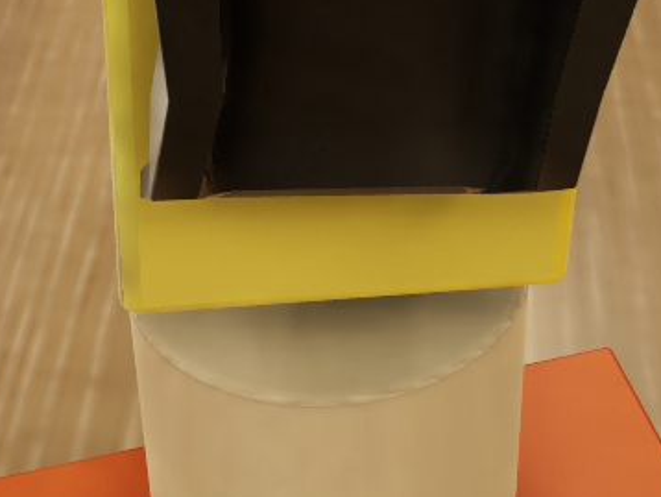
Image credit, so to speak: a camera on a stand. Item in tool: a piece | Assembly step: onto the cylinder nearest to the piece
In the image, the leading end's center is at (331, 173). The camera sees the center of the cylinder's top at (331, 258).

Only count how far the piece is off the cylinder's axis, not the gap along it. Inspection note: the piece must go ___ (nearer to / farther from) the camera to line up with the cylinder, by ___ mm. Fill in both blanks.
Nearer to, 1 mm
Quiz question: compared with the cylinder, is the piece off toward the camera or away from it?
Away from it
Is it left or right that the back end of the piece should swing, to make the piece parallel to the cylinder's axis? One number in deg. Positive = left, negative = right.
+2
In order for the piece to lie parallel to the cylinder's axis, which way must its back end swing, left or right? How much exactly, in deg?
2° left
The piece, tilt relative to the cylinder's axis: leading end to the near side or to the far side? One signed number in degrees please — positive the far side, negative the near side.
-1
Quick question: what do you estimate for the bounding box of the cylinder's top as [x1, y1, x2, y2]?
[126, 142, 527, 401]
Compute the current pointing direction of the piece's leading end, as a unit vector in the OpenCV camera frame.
[-0.11, 0.86, 0.51]
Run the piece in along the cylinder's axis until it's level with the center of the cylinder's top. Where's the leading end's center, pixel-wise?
(332, 253)
